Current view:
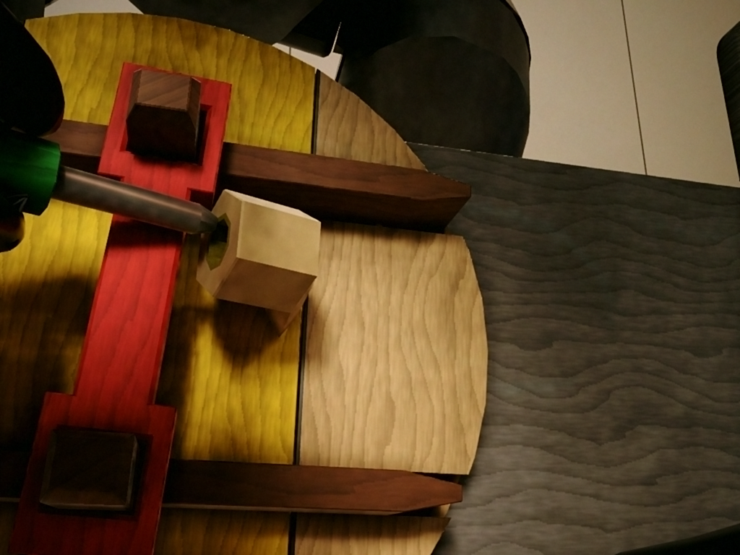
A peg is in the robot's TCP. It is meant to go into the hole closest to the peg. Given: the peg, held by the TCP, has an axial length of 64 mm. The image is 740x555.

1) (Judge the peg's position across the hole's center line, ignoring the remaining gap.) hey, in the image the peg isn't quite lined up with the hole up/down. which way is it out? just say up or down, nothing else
up

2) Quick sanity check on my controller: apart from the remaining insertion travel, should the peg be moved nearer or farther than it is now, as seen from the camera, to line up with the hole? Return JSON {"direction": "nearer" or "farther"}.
{"direction": "nearer"}
